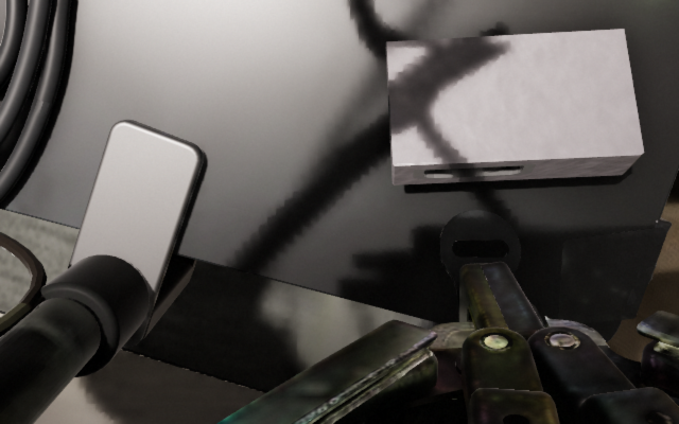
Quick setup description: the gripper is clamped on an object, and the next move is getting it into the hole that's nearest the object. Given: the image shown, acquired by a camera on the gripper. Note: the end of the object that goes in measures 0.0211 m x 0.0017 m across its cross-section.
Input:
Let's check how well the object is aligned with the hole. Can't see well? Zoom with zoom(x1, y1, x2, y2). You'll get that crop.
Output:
zoom(360, 120, 560, 320)
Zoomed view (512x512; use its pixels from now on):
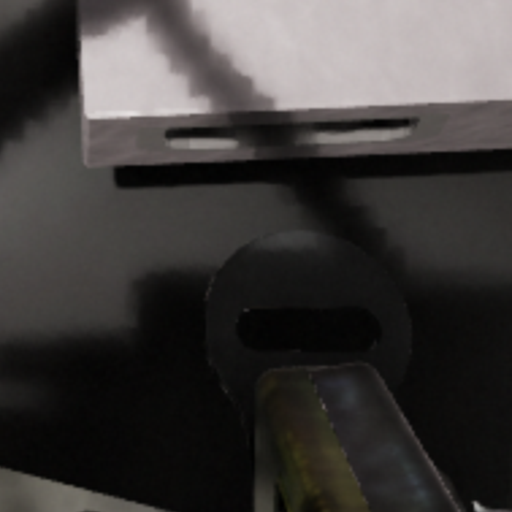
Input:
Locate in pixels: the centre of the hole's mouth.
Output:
(289, 134)
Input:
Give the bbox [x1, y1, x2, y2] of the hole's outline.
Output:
[163, 117, 417, 149]
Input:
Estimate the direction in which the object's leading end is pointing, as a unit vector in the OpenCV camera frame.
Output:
[-0.01, -0.95, 0.30]
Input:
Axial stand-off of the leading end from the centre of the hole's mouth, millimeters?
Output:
11.2 mm
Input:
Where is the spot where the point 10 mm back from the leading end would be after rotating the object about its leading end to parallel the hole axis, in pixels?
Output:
(306, 324)
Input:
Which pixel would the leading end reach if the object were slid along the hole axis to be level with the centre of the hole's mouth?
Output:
(289, 126)
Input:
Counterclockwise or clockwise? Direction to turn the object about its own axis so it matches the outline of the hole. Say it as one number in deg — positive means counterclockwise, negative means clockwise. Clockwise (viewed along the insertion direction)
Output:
8.5
